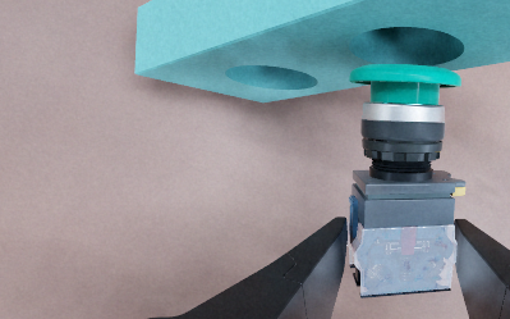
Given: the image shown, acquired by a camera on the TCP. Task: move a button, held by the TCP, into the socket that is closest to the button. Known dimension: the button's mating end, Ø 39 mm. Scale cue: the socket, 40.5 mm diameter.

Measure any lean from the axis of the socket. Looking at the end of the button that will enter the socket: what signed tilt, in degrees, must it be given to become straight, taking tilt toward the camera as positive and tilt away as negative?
-12°
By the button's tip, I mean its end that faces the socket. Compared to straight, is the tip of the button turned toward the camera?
Yes
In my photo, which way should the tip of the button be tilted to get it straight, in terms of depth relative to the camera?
Away from the camera
